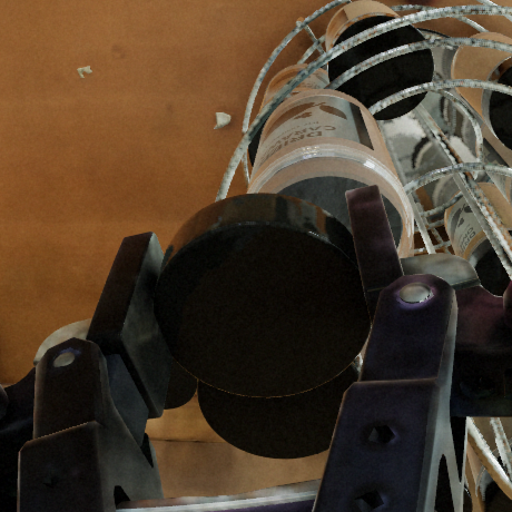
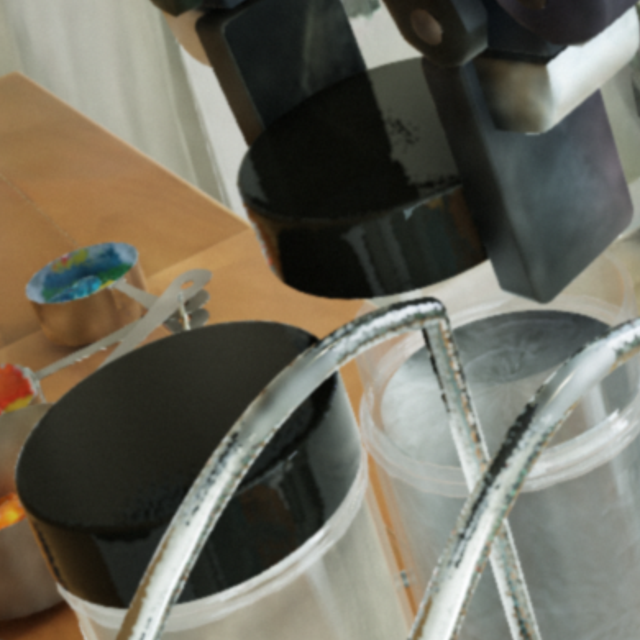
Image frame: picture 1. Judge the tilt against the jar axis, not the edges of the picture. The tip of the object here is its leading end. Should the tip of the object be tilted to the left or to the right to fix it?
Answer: The tip should be tilted to the right.
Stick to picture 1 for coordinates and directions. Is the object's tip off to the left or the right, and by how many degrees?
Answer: The left, 3°
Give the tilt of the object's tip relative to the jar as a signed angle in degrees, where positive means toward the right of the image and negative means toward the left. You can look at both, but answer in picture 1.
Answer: -3°
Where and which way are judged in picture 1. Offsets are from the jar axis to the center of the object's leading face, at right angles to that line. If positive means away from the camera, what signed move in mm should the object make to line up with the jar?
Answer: -2.1 mm
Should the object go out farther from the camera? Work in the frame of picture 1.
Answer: No
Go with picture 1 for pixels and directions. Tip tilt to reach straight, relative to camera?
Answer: 5° away from the camera.
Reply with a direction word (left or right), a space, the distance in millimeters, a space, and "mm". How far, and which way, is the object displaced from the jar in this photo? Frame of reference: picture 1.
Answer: left 13.9 mm
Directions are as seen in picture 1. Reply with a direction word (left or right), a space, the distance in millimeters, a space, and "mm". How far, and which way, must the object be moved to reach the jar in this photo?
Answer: right 13.9 mm
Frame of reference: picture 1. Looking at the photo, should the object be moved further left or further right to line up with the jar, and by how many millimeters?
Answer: Further right, 13.9 mm
